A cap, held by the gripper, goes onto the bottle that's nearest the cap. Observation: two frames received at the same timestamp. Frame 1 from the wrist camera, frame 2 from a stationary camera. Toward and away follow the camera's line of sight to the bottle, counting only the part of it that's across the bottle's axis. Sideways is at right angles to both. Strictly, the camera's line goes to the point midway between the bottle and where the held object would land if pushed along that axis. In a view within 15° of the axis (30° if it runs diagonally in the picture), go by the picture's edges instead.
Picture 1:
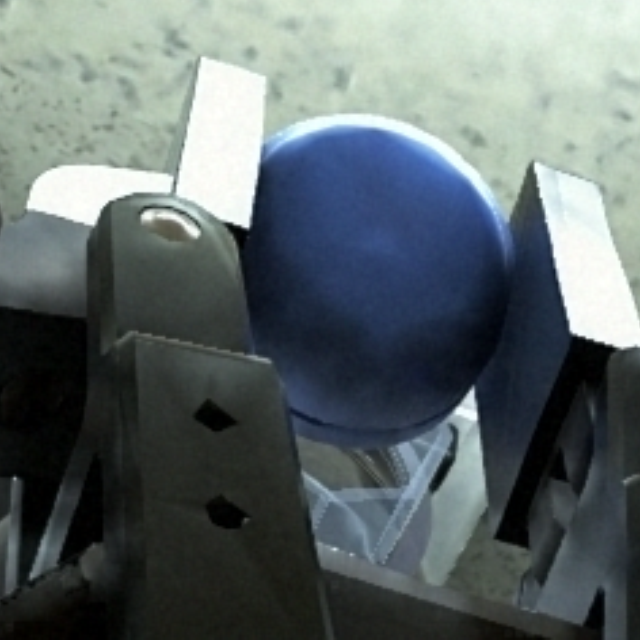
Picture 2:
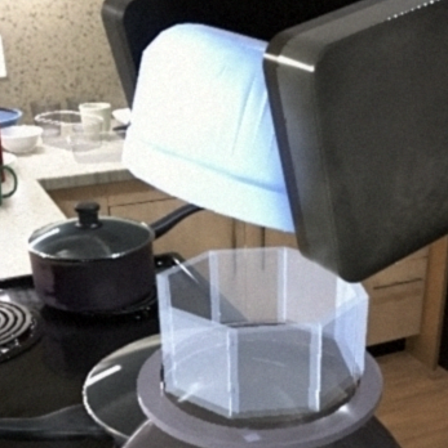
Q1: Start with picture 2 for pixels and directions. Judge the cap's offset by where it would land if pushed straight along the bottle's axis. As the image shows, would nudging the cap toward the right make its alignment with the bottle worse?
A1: Yes
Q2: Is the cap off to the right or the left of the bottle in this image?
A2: The right
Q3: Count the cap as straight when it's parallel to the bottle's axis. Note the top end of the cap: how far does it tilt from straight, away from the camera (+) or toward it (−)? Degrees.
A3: 6°
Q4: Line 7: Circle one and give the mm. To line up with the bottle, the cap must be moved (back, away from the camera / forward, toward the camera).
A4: Back, away from the camera, 3.5 mm
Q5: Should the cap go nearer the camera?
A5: No
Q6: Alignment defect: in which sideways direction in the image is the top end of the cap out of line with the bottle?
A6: Right
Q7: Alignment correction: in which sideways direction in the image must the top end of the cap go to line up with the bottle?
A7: Left
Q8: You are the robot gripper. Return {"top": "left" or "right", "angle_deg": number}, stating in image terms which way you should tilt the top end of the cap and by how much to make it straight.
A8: {"top": "left", "angle_deg": 15}
